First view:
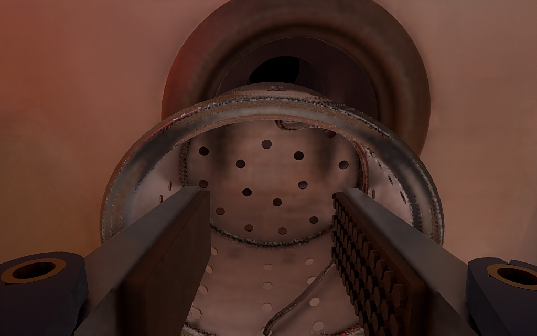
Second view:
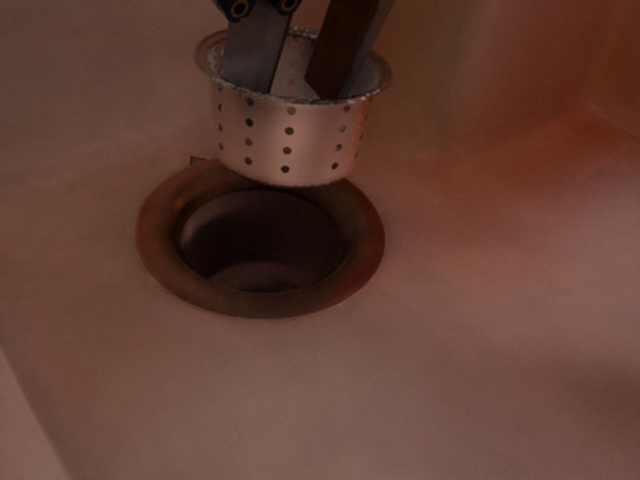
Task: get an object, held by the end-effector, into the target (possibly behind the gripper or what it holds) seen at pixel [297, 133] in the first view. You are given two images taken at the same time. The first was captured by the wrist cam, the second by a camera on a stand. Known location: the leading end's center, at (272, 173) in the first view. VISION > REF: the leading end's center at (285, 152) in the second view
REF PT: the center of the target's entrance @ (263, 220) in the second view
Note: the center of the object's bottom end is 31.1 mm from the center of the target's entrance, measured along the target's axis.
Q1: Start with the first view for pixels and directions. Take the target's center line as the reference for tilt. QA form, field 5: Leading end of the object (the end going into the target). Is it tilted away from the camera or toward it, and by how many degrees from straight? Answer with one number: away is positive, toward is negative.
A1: -2°
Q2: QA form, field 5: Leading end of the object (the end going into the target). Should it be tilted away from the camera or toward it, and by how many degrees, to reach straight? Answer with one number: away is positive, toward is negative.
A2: 2°
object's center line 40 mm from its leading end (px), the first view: (270, 254)
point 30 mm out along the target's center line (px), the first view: (308, 162)
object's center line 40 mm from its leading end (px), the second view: (294, 64)
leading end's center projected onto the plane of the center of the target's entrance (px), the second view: (280, 207)
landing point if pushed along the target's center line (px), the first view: (268, 142)
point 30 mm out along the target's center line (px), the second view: (266, 166)
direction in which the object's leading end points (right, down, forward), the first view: [0.02, -0.46, 0.89]
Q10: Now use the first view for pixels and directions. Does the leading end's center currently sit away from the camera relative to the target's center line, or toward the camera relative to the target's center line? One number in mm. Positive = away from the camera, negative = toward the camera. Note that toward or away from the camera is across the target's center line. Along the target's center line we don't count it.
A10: 0.3
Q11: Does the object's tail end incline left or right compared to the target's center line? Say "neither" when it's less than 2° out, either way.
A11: left
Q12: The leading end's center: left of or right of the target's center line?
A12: left
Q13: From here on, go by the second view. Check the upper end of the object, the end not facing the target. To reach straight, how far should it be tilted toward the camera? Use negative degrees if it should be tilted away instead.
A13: 5°
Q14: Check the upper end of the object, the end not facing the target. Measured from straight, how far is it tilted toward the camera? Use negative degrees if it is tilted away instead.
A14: -5°
